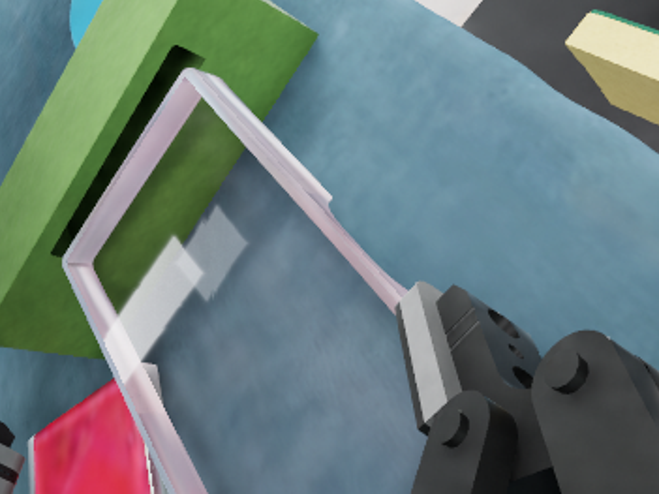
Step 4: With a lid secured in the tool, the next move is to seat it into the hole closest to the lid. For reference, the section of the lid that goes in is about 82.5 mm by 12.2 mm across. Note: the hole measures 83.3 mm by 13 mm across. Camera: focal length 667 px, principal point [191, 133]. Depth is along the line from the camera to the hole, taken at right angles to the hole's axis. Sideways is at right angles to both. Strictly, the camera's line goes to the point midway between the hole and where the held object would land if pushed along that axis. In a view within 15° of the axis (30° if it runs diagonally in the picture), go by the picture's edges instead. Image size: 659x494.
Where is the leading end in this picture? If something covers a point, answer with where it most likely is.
[131, 170]

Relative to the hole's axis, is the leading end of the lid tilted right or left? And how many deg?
1° left

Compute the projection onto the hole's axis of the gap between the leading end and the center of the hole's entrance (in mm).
4.9

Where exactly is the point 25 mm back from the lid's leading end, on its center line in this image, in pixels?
[166, 223]

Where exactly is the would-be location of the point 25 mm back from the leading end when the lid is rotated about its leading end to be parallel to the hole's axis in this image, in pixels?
[160, 215]

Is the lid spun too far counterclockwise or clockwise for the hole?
Counterclockwise

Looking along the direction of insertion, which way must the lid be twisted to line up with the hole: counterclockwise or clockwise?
clockwise

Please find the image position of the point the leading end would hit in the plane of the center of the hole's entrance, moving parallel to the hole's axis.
[127, 162]

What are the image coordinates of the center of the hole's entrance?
[124, 159]

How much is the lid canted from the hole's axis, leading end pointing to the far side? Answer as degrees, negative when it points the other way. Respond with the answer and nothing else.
-10

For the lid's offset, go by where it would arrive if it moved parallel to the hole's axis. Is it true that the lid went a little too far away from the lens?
Yes

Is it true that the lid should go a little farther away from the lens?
No
